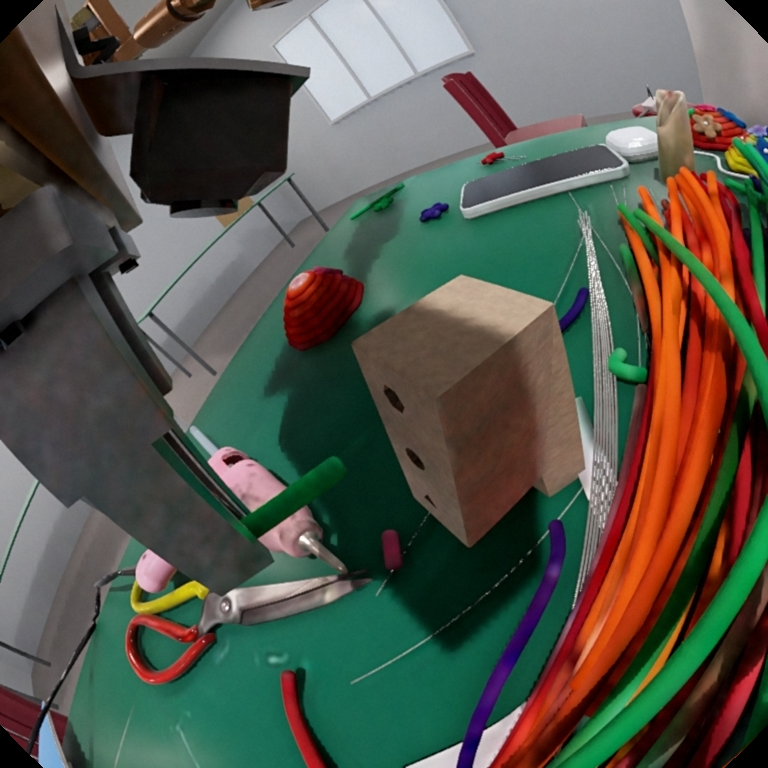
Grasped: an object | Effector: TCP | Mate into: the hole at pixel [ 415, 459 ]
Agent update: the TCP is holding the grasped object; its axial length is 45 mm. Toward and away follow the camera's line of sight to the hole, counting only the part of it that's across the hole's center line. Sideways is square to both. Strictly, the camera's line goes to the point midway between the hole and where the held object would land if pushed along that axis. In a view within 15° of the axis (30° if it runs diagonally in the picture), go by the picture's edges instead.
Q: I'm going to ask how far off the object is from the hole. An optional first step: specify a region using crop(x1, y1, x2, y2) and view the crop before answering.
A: crop(190, 330, 450, 590)
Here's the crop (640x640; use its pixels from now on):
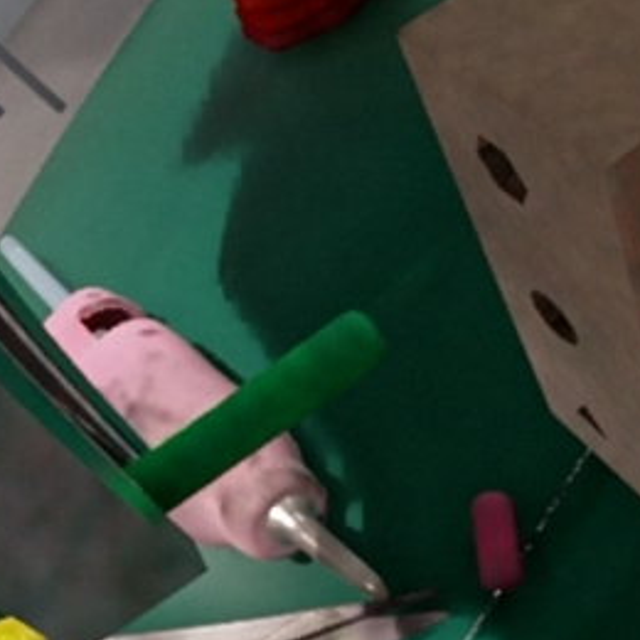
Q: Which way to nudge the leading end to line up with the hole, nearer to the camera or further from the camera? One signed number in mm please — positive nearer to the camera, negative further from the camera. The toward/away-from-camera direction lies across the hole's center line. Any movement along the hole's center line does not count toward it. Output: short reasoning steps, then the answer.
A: Leading end at (375, 329), hole at (553, 318)
Gap along the axis ≈ 13.5 mm
Pushed straight in, it lands at (484, 248)
Its miss has a component of 11.5 px further from the camera
Scale that way ≈ 2.51 px/mm
Offset = 11.5 / 2.51 = 4.6 mm
Answer: 4.6
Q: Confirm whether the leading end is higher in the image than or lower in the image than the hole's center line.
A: Higher
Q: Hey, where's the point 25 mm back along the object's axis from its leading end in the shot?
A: (166, 476)
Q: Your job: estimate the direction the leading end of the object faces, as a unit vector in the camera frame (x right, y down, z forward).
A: [0.78, -0.54, 0.33]
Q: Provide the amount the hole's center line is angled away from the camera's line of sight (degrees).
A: 76°
